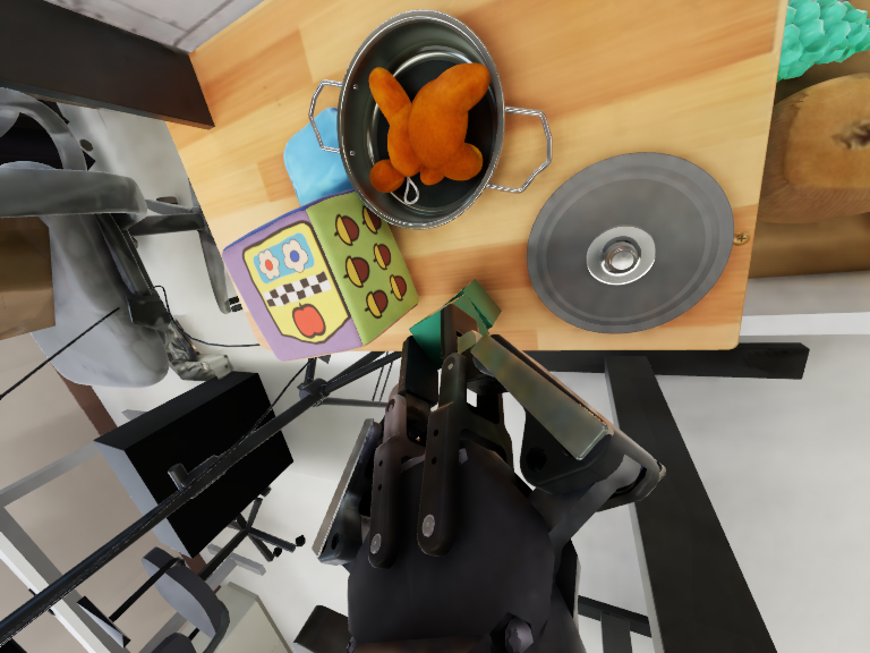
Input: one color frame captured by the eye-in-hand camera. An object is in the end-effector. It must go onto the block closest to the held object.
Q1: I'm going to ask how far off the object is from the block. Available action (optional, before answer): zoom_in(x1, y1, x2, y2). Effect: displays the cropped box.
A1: zoom_in(390, 270, 510, 390)
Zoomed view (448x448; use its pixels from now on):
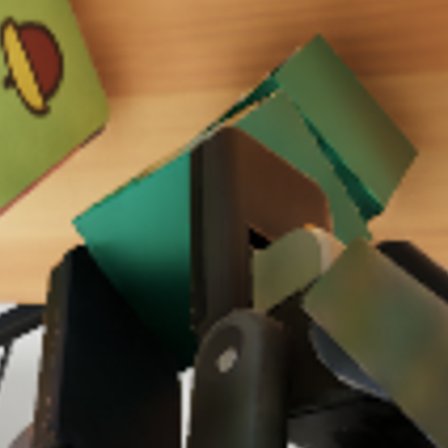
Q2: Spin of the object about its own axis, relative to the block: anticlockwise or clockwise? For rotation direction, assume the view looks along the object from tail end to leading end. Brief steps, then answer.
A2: Across its leading end, its midline runs from (214, 127) to (302, 274)
Matched to the block, that would run from (205, 134) to (312, 268)
So it's rolled about 8° clockwise
So: clockwise
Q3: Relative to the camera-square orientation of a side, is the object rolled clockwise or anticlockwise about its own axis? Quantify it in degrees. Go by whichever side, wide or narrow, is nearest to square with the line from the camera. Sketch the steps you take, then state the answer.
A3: Across its leading end, its midline runs from (214, 127) to (302, 274)
Square to the camera, that would run from (200, 137) to (317, 265)
So it's rolled about 13° clockwise
So: 13° clockwise
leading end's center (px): (258, 201)
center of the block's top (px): (265, 191)
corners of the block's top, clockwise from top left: (153, 172), (270, 74), (386, 211), (260, 299)
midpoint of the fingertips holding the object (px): (190, 232)
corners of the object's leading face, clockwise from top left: (149, 165), (285, 86), (376, 239), (234, 306)
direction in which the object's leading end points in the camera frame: [0.41, -0.32, 0.86]
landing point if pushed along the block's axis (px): (264, 194)
